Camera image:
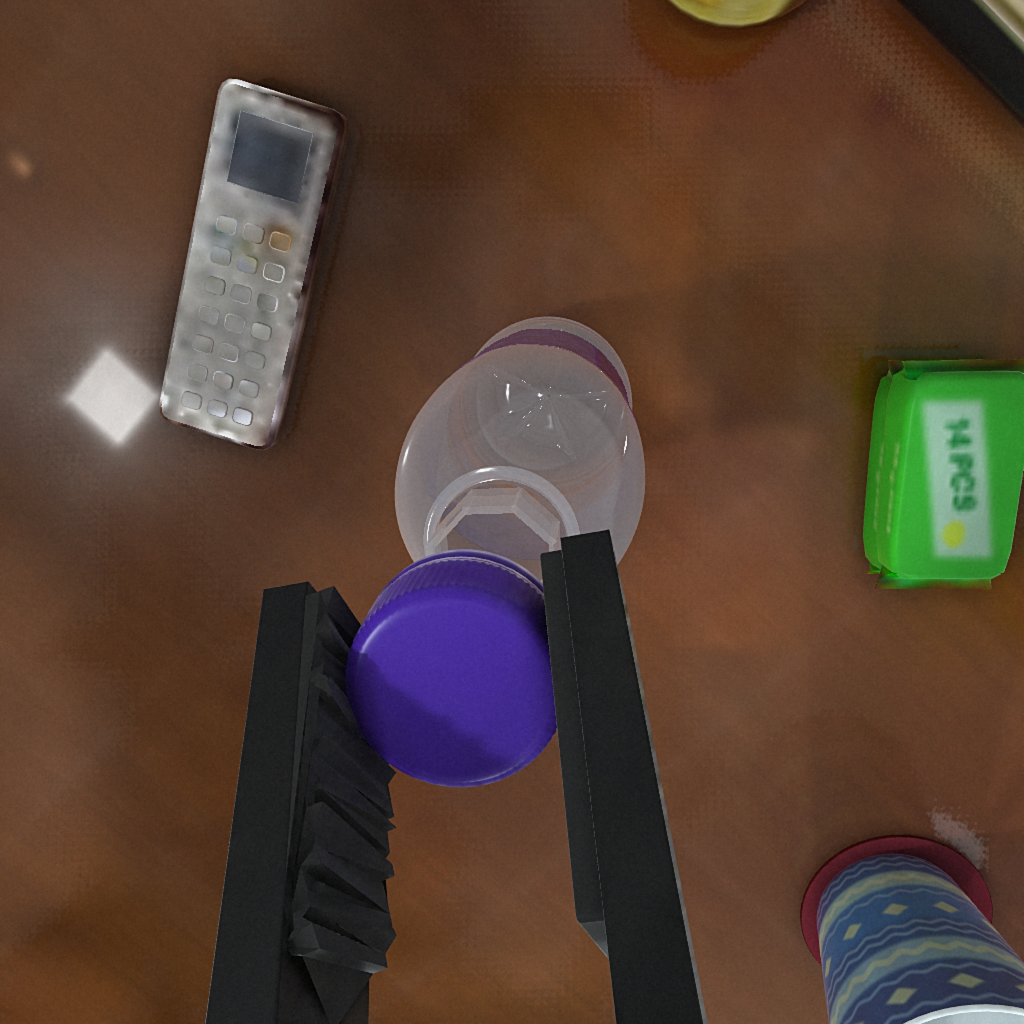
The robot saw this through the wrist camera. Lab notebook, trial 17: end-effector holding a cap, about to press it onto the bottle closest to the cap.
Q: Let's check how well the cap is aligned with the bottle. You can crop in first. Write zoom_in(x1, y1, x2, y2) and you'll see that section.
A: zoom_in(230, 450, 610, 830)
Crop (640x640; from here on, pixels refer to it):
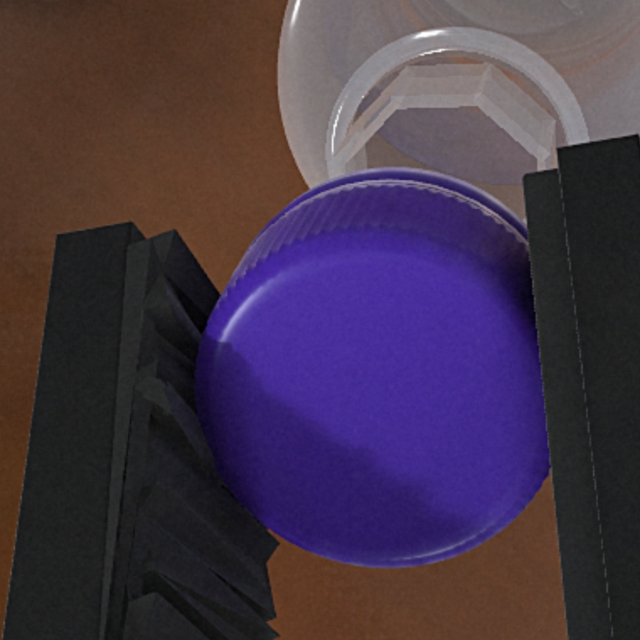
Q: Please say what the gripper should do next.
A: Move the cap 2.3 mm towards the camera. Then guide it straight on.
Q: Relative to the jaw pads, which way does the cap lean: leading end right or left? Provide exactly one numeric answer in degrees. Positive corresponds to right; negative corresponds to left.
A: -0.4
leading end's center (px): (401, 324)
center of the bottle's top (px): (442, 200)
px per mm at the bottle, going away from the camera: 8.9
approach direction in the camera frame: [0.08, -0.26, 0.96]
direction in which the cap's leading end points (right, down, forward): [0.07, -0.28, 0.96]
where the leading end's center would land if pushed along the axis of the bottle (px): (434, 220)
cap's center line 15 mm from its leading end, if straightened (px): (376, 400)
